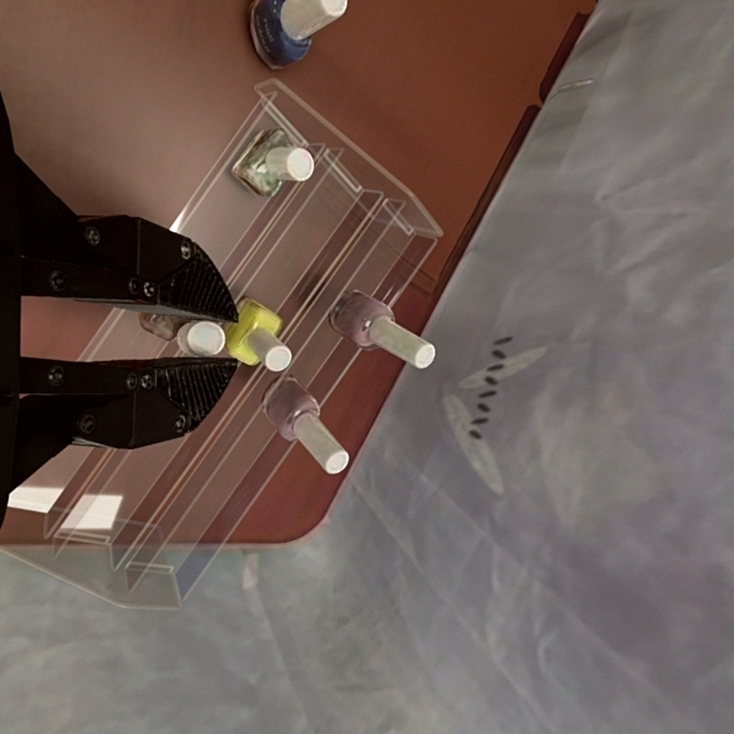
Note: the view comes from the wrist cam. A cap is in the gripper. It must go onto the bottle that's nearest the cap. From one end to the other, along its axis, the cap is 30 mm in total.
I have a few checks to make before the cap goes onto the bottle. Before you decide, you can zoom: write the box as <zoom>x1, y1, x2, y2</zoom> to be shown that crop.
<zoom>110, 280, 230, 400</zoom>
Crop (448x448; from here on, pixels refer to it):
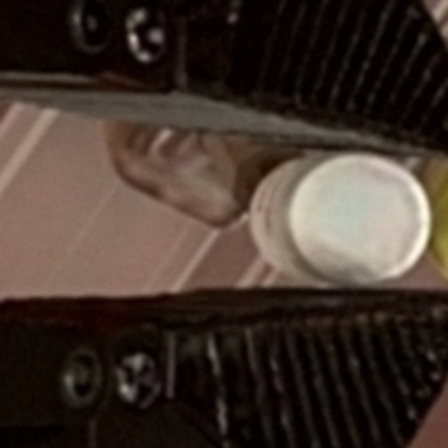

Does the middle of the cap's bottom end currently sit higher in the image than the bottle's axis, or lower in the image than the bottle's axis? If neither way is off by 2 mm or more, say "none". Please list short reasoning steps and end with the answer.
Leading end at [318, 219], bottle at [277, 186]
Gap along the axis ≈ 23.6 mm
Pushed straight on, it lands at [281, 163]
Its miss has a component of 22.0 px toward the top of the picture
Scale that way ≈ 6.7 px/mm
Offset = 22.0 / 6.7 = 3.3 mm
Answer: Higher

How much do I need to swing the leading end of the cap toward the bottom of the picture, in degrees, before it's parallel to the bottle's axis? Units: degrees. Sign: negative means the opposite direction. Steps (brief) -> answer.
Leading end at [318, 219]
30 mm back along its center line: [359, 219]
If it were straight, that would be at [375, 307]
The difference has a component of 82.8 px toward the top of the picture
At about 8.04 px/mm, that's 82.8 / 8.04 = 10.3 mm
Its tail end leans asin(10.3 / 30) = 20° that way, so its leading end points toward the bottom of the picture
Answer: -20

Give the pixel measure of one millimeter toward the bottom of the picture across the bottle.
6.7

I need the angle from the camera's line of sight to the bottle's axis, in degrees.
21 degrees
